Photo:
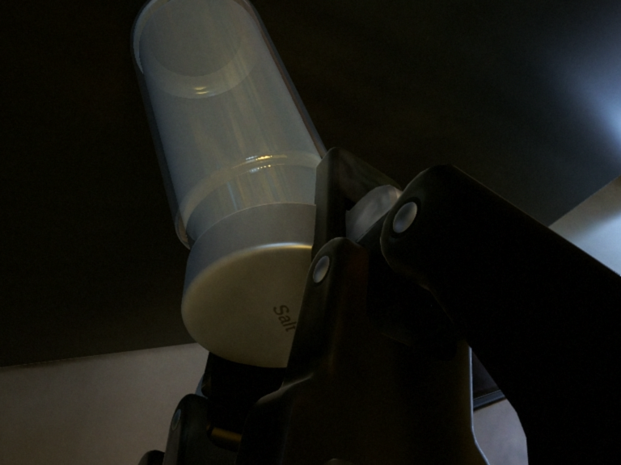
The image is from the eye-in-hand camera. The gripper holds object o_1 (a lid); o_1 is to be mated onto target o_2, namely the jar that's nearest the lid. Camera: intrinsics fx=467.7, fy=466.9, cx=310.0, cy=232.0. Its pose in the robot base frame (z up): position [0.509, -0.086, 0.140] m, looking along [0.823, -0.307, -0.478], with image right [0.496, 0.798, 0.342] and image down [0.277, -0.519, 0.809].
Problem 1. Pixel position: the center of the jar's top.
(263, 217)
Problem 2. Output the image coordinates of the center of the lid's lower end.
(283, 271)
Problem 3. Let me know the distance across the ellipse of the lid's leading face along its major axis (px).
190 px
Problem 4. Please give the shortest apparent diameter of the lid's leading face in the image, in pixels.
125 px
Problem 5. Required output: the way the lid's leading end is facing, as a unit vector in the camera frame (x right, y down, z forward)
[-0.09, -0.70, 0.71]
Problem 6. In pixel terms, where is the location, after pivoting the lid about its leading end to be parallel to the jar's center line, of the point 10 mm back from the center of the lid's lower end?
(297, 309)
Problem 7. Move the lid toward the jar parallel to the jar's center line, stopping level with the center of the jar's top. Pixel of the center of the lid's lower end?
(263, 217)
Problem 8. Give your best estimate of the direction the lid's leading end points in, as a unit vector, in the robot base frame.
[0.35, 0.07, -0.94]
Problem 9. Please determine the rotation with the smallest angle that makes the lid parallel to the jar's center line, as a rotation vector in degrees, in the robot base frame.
[-4, 20, 0]
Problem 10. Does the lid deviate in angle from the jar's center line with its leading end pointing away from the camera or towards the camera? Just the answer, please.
away
